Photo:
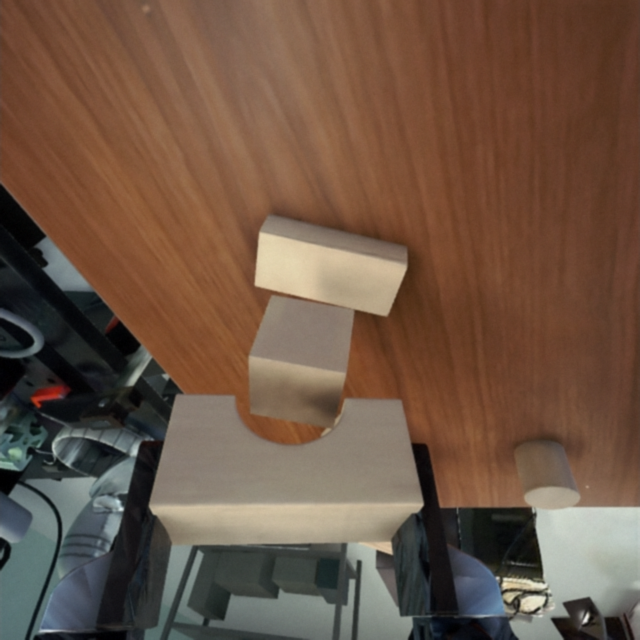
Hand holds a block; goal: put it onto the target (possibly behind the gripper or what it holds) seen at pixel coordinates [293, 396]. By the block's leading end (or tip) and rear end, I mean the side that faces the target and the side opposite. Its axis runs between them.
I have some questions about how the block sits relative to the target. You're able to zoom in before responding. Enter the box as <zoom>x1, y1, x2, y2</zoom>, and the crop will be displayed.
<zoom>80, 270, 450, 640</zoom>
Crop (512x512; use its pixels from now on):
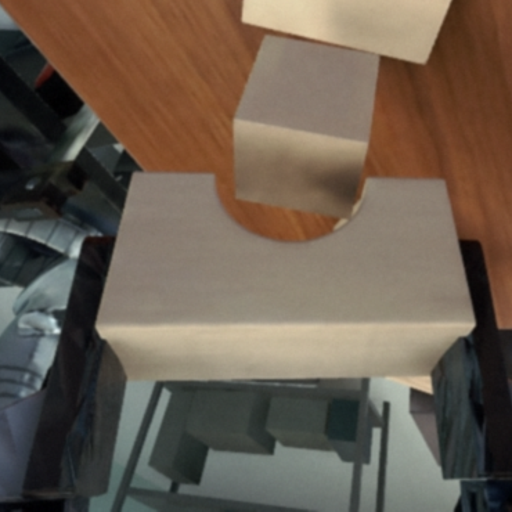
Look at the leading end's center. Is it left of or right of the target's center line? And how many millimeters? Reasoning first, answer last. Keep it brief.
Leading end at (289, 211), target at (295, 174)
Gap along the axis ≈ 9.6 mm
Pushed straight on, it lands at (298, 174)
Its miss has a component of 2.3 px right
Scale that way ≈ 4.42 px/mm
Offset = 2.3 / 4.42 = 0.5 mm
So: Right, 0.5 mm
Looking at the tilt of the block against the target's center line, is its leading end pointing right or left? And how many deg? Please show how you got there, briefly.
Leading end at (289, 211)
20 mm back along its center line: (288, 306)
If it were straight, that would be at (268, 302)
The difference has a component of 20.7 px right
At about 5.33 px/mm, that's 20.7 / 5.33 = 3.9 mm
Its rear end leans asin(3.9 / 20) = 11° that way, so its leading end points left
So: Left, 11°
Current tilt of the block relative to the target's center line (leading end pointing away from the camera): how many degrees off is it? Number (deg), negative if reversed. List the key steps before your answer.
If it were straight, the block would be seen about 58° from end-on
It's seen about 61° from end-on
Its rear end leans 61 - 58 = 3° farther from the camera, so its leading end points closer to the camera
So: -3
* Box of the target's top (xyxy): [230, 118, 370, 222]
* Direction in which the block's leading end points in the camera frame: [-0.04, -0.72, 0.69]
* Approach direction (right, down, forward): [0.15, -0.67, 0.73]
